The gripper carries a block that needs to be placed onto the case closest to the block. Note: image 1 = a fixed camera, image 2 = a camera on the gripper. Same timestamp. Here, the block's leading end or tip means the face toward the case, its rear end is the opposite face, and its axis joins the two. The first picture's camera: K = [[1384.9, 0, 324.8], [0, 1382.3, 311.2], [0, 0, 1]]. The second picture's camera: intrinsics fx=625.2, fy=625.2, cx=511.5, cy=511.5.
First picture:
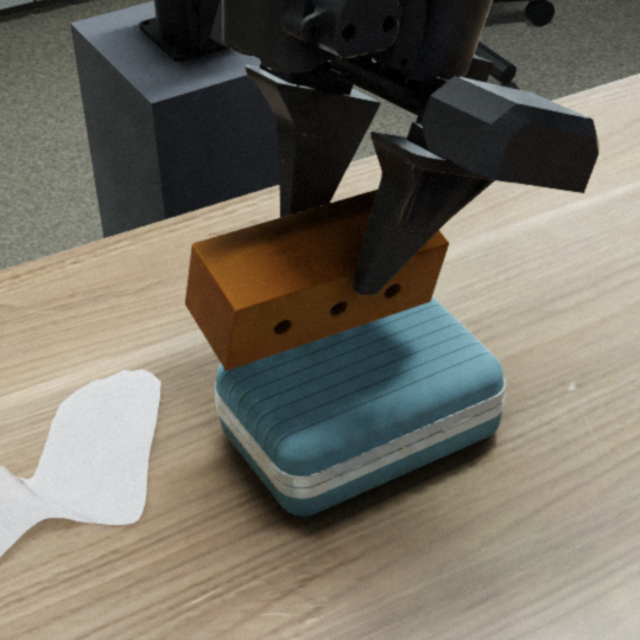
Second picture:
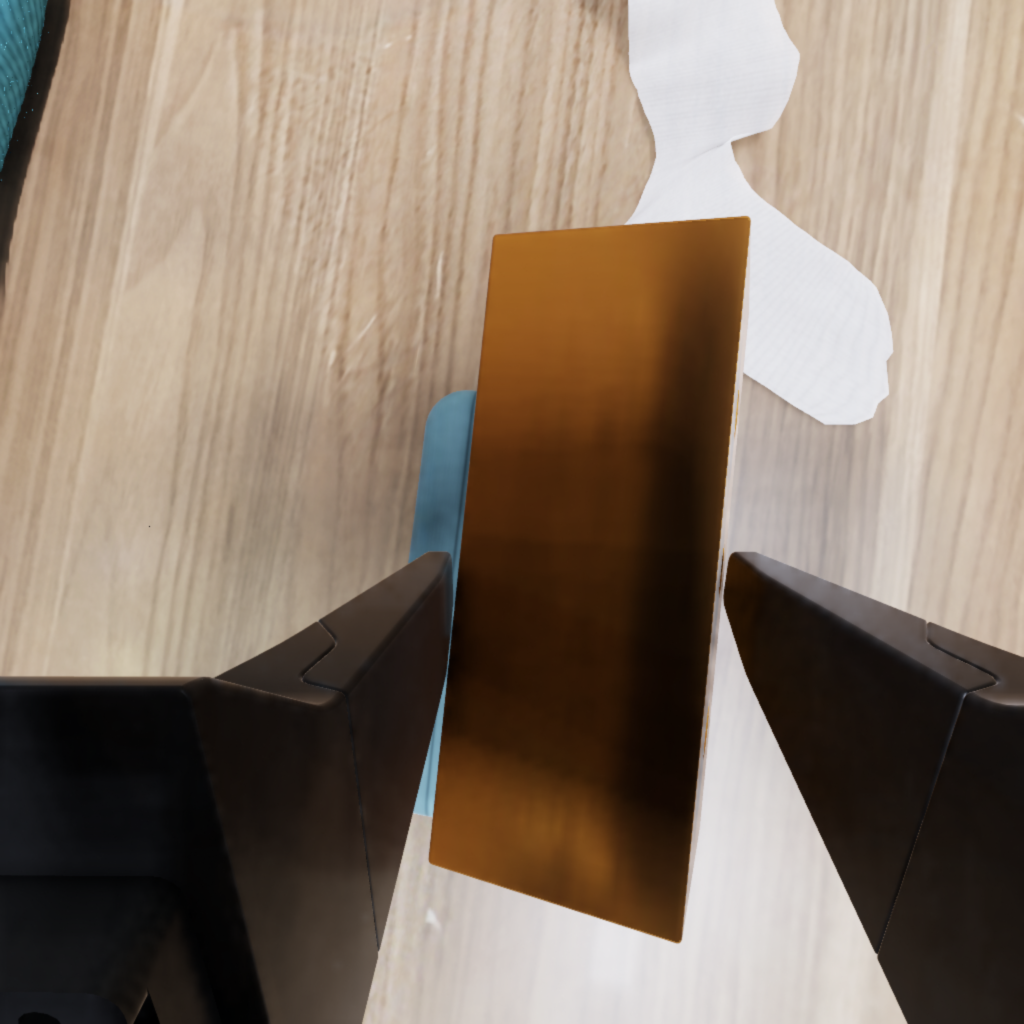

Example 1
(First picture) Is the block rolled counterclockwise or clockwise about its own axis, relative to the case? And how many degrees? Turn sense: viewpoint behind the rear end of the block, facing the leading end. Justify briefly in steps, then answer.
Across its leading end, its midline runs from (204, 337) to (408, 271)
Matched to the case, that would run from (204, 336) to (408, 272)
So it's rolled about 0°
Answer: 0 degrees
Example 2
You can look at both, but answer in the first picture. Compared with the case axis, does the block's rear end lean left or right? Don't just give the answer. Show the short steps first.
Leading end at (309, 303)
30 mm back along its center line: (320, 257)
If it were straight, that would be at (307, 248)
The difference has a component of 12.5 px right
At about 2.34 px/mm, that's 12.5 / 2.34 = 5.3 mm
Its rear end leans asin(5.3 / 30) = 10° that way, so its leading end points left
Answer: right
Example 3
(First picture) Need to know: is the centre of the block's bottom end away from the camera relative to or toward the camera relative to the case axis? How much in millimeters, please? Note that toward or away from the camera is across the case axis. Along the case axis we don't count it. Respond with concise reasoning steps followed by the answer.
Leading end at (309, 303), case at (359, 361)
Gap along the axis ≈ 28.6 mm
Pushed straight on, it lands at (312, 353)
Its miss has a component of 10.3 px away from the camera
Scale that way ≈ 1.42 px/mm
Offset = 10.3 / 1.42 = 7.3 mm
Answer: 7.3 mm away
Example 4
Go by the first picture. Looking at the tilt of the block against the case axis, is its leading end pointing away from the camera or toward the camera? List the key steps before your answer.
Leading end at (309, 303)
30 mm back along its center line: (320, 257)
If it were straight, that would be at (307, 248)
The difference has a component of 7.9 px toward the camera
At about 1.36 px/mm, that's 7.9 / 1.36 = 5.8 mm
Its rear end leans asin(5.8 / 30) = 11° that way, so its leading end points away from the camera
Answer: away
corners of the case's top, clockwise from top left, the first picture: (219, 359), (417, 285), (501, 364), (292, 450)
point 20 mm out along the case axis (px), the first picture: (358, 327)
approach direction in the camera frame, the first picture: [0.03, 0.79, 0.62]
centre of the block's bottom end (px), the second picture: (624, 556)
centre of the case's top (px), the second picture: (543, 608)
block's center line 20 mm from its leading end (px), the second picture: (604, 558)
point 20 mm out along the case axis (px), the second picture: (539, 614)
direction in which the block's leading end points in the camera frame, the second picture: [0.35, 0.05, 0.94]
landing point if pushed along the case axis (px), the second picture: (614, 558)
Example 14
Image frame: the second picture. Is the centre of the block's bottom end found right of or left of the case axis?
right
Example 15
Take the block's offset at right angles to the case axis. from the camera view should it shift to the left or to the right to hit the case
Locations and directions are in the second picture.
to the left
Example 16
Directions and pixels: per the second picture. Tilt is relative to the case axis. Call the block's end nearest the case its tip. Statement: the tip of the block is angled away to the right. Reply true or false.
true
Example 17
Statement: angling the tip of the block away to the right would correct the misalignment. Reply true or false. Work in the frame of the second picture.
false
